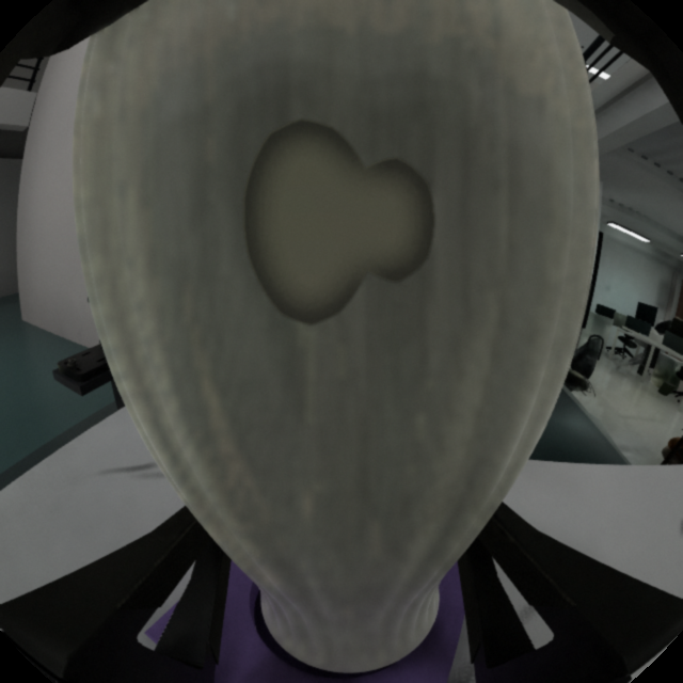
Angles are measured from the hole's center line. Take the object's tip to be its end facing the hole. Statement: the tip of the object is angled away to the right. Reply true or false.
true
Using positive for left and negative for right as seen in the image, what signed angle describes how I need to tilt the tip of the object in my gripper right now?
7°
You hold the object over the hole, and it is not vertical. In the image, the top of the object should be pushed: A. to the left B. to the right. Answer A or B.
B
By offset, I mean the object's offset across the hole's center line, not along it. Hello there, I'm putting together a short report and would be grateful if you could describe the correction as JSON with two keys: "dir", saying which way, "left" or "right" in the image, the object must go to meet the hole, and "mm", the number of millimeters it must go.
{"dir": "left", "mm": 3.7}
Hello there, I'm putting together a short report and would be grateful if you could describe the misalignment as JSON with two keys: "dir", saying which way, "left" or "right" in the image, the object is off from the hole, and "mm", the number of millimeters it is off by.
{"dir": "right", "mm": 3.7}
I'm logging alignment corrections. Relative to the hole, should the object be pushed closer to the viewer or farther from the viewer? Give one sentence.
It should be pushed closer to the viewer.
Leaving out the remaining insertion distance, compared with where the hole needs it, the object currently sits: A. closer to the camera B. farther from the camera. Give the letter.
B
